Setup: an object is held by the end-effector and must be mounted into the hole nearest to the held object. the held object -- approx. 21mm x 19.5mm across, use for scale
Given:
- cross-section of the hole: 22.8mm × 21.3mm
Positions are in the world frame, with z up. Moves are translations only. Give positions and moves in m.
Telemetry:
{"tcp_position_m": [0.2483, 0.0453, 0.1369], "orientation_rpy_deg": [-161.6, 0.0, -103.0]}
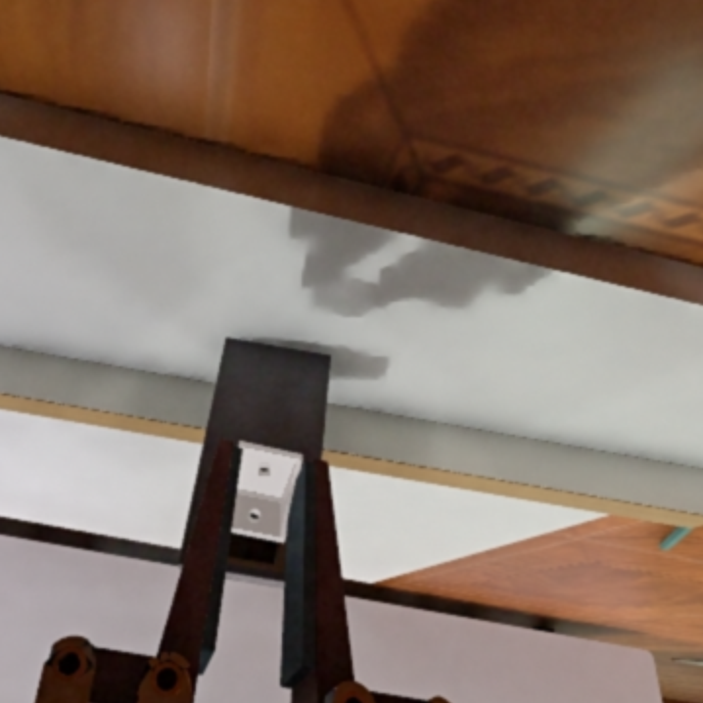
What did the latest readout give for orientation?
[-161.6, 0.0, -103.0]
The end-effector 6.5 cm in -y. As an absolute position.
[0.2483, -0.0197, 0.1369]
